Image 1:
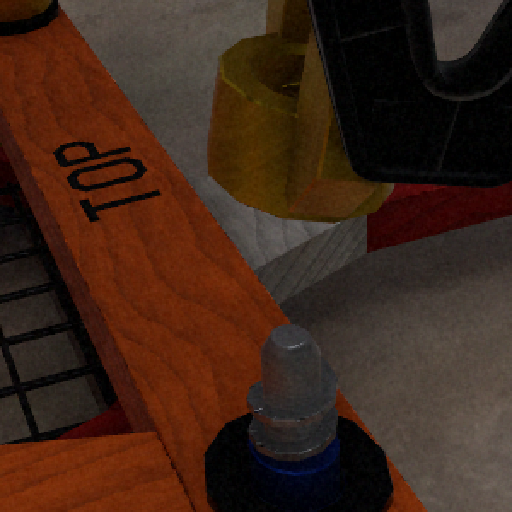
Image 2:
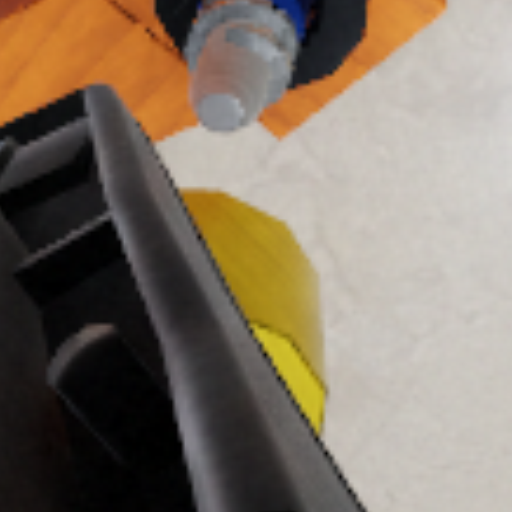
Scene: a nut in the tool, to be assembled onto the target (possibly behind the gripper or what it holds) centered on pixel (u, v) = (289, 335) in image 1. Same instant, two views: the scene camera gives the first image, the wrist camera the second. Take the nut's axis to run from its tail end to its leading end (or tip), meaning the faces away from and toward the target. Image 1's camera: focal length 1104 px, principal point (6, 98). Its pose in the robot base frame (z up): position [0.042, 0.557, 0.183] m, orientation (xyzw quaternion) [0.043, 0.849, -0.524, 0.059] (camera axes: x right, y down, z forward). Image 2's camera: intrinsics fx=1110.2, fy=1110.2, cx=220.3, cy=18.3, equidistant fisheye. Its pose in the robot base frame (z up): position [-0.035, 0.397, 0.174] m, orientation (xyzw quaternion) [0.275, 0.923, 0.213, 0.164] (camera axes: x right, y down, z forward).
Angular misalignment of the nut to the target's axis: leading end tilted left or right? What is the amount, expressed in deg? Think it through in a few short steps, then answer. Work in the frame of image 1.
Leading end at (296, 172)
10 mm back along its center line: (309, 101)
If it were straight, that would be at (294, 101)
The difference has a component of 15.3 px right
At about 8.68 px/mm, that's 15.3 / 8.68 = 1.8 mm
Its tail end leans asin(1.8 / 10) = 10° that way, so its leading end points left
Answer: Left, 10°
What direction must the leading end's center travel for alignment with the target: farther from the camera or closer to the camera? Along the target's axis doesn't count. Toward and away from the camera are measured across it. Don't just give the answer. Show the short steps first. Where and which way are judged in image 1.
Image 1: leading end at (296, 172), target at (289, 335)
Image 2: leading end at (182, 294), target at (220, 114)
Let g be the gap along the axis, d the offset away from image 1's camera, and s the offset to the right in image 1
s ≈ 1.6 mm
In image 1 it looks 19.7 mm out along the axis: 0.77 g + 0.64 d = 19.7
In image 2 it looks 15.1 mm out along the axis: 0.59 g - 0.63 d - 0.51 s = 15.1
Solving: g = 26.2 mm, d = -0.7 mm
Answer: Farther
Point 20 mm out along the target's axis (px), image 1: (284, 211)
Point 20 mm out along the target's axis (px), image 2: (177, 241)
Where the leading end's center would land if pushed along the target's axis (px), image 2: (238, 117)
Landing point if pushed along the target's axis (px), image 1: (302, 340)
